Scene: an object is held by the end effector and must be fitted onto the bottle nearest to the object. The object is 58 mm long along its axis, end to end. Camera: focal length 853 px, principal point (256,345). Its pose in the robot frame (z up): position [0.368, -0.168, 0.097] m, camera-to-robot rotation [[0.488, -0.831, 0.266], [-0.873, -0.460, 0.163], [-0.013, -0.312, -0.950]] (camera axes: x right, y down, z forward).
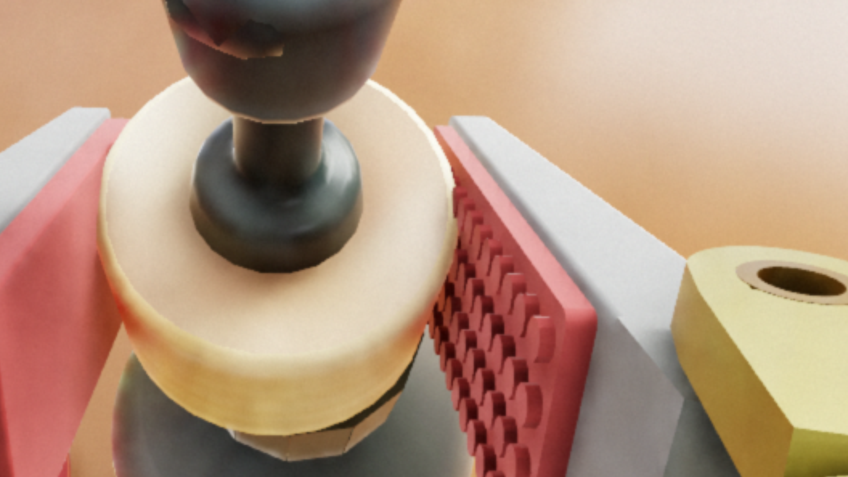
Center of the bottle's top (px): (304,318)
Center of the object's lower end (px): (274,294)
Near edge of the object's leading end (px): (263,439)
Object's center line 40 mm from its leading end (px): (279,74)
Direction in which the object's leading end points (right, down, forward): [0.01, 0.39, 0.92]
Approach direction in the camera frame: [0.01, 0.31, 0.95]
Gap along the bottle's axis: 8 mm
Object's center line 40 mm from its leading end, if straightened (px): (277,110)
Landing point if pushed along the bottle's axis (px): (273,317)

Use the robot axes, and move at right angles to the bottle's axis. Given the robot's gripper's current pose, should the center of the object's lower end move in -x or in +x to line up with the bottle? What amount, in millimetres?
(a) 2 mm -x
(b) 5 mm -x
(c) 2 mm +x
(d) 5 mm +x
c

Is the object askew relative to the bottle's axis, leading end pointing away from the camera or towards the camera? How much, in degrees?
Towards, 5 degrees

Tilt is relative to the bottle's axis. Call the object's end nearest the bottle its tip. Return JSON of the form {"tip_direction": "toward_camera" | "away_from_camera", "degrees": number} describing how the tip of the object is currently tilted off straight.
{"tip_direction": "toward_camera", "degrees": 5}

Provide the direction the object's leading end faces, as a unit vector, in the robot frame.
[-0.08, -0.04, -1.00]

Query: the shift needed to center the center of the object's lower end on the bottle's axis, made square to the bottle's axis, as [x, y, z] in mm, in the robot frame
[1.8, -3.6, 0.0]

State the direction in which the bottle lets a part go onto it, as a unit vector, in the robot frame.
[0.00, 0.00, -1.00]
